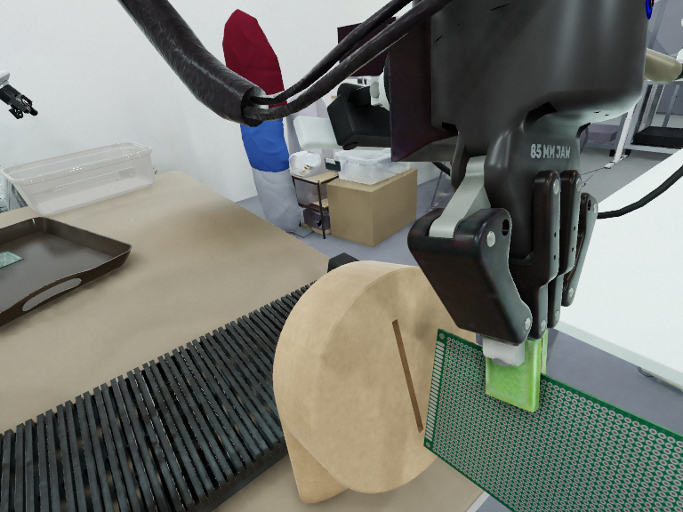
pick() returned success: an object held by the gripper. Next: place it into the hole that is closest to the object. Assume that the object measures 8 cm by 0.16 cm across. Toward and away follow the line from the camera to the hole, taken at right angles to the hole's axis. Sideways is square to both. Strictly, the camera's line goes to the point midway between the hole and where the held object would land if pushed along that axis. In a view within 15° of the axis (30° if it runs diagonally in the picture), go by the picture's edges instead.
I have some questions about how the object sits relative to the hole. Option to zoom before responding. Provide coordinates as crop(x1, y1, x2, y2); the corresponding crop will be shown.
crop(273, 102, 683, 512)
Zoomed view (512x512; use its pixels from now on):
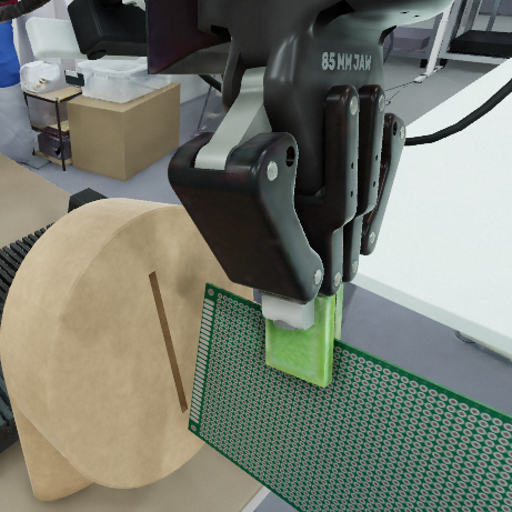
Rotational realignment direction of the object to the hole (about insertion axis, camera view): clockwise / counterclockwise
counterclockwise
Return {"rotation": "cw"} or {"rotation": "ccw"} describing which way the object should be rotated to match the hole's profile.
{"rotation": "ccw"}
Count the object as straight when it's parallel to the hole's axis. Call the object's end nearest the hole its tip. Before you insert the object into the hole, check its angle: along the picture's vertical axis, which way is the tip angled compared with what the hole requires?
Up
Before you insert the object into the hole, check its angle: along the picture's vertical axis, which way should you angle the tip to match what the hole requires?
Down
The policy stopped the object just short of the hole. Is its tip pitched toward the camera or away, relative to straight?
Its tip is pitched toward the camera.
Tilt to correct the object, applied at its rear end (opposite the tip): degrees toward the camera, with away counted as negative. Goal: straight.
11°
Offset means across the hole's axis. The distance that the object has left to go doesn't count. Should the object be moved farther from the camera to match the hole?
Yes
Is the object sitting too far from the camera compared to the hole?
No
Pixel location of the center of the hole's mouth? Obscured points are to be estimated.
(169, 345)
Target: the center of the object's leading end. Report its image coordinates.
(197, 359)
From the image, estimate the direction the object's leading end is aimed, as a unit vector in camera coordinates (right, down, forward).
[-0.66, -0.23, 0.71]
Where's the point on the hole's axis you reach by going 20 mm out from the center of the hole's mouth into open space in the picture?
(199, 360)
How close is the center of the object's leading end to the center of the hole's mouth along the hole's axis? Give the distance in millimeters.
19.7 mm
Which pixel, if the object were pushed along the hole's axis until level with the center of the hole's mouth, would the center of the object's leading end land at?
(167, 344)
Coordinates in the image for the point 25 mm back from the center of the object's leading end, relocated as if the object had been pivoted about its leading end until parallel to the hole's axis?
(242, 381)
